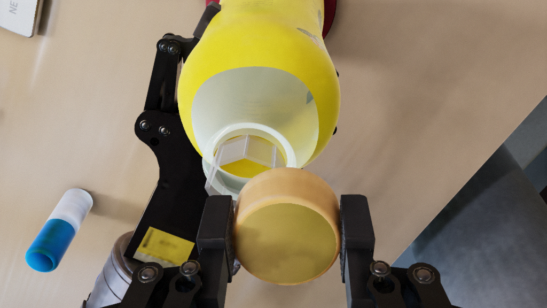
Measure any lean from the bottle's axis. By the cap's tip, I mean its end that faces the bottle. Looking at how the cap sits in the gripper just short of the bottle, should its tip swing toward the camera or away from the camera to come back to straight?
Its tip should swing 5° toward the camera.

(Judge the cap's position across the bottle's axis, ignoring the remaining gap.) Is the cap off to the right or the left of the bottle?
It's off to the right.

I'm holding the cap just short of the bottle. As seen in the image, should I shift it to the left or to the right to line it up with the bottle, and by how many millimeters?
To the left, 13.4 mm

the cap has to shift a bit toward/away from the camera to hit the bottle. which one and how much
toward, 1.0 mm

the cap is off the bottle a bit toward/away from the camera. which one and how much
away, 1.0 mm

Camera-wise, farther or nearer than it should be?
Farther
